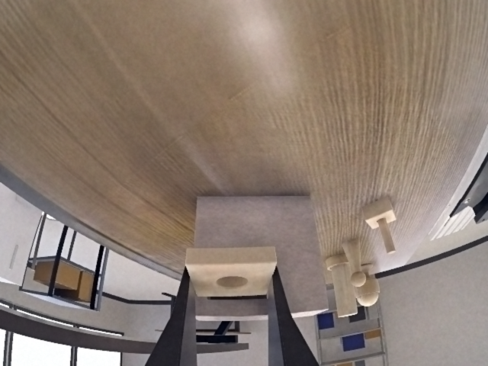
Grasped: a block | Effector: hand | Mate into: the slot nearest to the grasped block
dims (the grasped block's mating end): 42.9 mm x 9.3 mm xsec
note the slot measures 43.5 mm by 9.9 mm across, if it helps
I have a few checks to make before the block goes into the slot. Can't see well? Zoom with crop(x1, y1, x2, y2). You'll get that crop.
crop(170, 226, 310, 366)
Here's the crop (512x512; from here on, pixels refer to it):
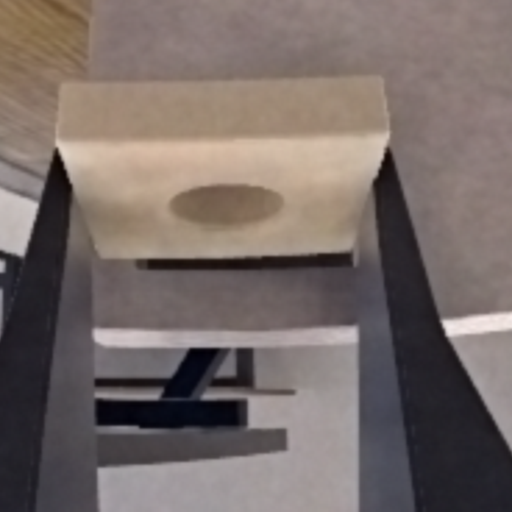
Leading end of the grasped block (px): (224, 234)
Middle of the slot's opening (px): (254, 243)
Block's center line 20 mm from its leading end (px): (225, 188)
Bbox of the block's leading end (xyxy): [98, 204, 352, 260]
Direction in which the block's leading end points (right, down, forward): [-0.04, 0.71, 0.71]
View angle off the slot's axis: 10.9°
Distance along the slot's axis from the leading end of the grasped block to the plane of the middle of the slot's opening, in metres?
Can't tell exactly from nearly end-on: about 0.0090 to 0.0280 m. A look from the side would help.
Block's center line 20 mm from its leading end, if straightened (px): (224, 208)
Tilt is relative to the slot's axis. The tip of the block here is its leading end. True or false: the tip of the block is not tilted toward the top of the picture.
True
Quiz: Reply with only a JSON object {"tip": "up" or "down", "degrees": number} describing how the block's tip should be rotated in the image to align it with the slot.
{"tip": "up", "degrees": 9.2}
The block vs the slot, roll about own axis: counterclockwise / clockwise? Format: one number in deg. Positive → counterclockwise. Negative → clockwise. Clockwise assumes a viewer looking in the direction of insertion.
1.3
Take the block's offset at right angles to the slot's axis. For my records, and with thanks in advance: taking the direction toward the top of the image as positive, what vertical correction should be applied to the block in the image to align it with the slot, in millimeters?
+1.0 mm
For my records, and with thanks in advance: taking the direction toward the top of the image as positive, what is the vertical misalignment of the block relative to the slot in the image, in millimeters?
-1.0 mm
